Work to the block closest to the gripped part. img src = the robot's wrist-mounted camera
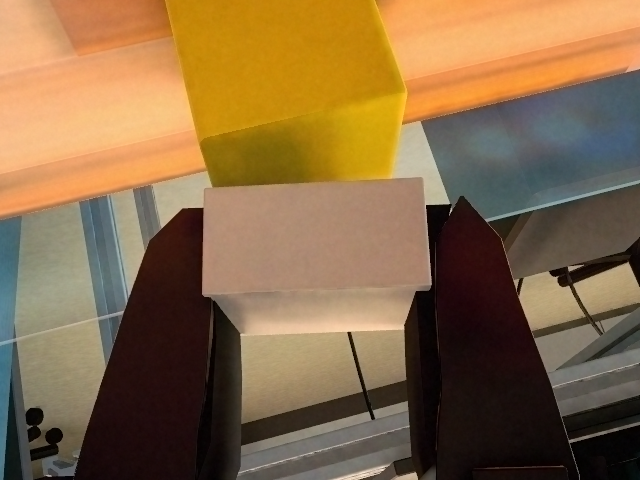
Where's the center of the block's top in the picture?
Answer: [307, 167]

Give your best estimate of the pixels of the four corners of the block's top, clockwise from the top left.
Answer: [196, 142], [411, 92], [393, 186], [223, 227]

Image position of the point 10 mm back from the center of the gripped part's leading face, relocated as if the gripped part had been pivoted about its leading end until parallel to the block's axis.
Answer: [337, 279]

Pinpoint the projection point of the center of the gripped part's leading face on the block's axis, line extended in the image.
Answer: [322, 217]

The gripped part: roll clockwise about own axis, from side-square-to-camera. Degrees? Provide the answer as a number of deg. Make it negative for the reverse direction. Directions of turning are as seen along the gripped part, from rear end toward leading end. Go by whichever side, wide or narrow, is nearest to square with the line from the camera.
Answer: -3.1

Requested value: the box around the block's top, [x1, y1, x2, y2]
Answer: [196, 92, 411, 227]

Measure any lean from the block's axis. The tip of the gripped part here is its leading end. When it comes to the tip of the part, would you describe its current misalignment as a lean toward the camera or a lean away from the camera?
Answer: Toward

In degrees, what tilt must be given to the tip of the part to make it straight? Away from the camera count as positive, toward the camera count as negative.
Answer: +2.8°

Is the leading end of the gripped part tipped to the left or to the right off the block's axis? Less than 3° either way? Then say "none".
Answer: right

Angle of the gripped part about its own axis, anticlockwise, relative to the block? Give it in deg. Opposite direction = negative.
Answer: +3.9

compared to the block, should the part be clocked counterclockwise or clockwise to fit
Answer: clockwise

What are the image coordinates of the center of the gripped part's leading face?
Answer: [319, 218]

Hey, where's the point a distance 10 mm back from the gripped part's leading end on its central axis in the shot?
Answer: [321, 283]

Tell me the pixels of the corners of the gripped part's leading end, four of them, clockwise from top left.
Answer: [203, 187], [423, 176], [412, 242], [239, 250]

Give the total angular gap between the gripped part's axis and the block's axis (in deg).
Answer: 13.8°
